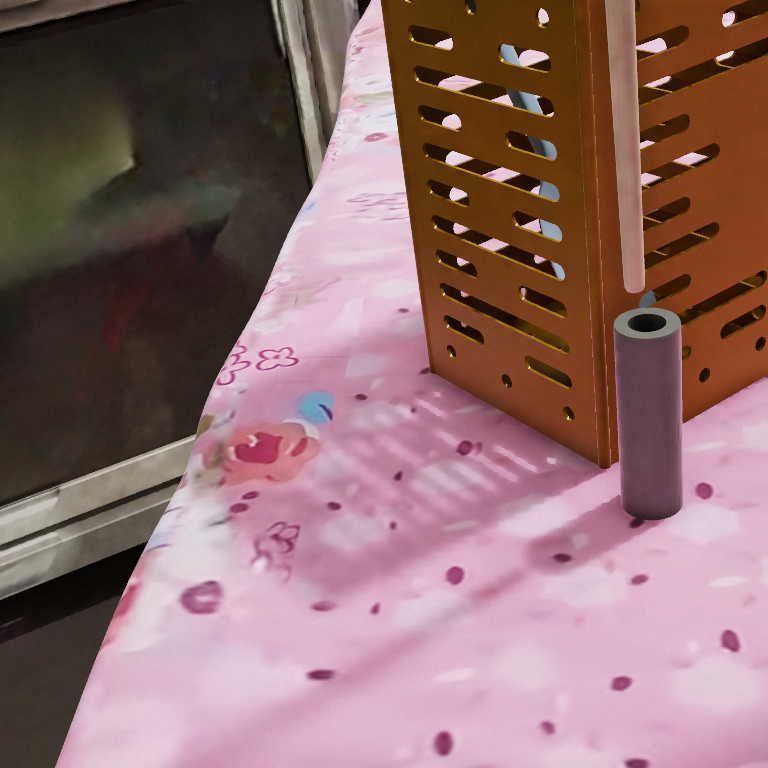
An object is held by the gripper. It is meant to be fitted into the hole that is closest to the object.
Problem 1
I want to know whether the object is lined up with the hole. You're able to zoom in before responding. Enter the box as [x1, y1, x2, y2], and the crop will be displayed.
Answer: [538, 170, 768, 400]
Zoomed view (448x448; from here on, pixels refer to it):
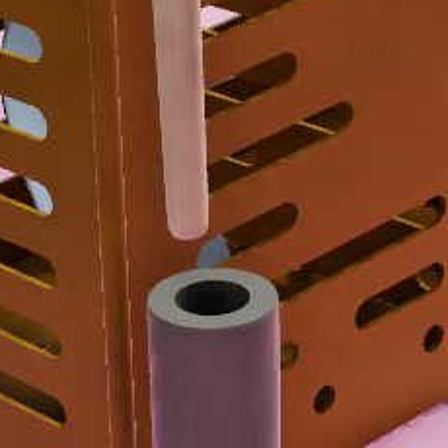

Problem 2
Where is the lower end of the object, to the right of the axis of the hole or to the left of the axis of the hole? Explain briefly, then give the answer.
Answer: Bottom at (188, 233), hole at (212, 297)
Gap along the axis ≈ 9.8 mm
Pushed straight in, it lands at (191, 309)
Its miss has a component of 21.5 px to the left
Scale that way ≈ 8.8 px/mm
Offset = 21.5 / 8.8 = 2.4 mm
Final answer: Left

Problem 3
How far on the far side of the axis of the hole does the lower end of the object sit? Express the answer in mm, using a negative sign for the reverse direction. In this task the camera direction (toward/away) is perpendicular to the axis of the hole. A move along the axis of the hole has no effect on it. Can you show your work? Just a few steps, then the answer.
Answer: Bottom at (188, 233), hole at (212, 297)
Gap along the axis ≈ 9.8 mm
Pushed straight in, it lands at (191, 309)
Its miss has a component of 10.6 px nearer to the camera
Scale that way ≈ 4.12 px/mm
Offset = 10.6 / 4.12 = 2.6 mm
Final answer: -2.6

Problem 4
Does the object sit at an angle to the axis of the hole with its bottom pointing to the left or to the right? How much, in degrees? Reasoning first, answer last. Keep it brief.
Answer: Bottom at (188, 233)
20 mm back along its center line: (180, 76)
If it were straight, that would be at (183, 70)
The difference has a component of 2.9 px to the left
At about 9.35 px/mm, that's 2.9 / 9.35 = 0.3 mm
Its upper end leans asin(0.3 / 20) = 1° that way, so its bottom points to the right
Final answer: 1° right

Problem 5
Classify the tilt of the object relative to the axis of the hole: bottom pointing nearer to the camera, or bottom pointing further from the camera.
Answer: Further

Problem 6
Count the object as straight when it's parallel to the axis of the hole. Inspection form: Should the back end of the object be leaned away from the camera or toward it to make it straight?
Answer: The back end should be leaned 4° away from the camera.
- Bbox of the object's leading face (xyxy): [168, 223, 208, 243]
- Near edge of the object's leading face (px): (188, 243)
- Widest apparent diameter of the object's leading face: 40 px
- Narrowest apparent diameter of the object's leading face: 20 px
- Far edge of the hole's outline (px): (211, 280)
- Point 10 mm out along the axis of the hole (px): (210, 220)
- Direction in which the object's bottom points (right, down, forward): [0.16, 0.81, 0.56]
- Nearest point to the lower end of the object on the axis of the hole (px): (210, 222)
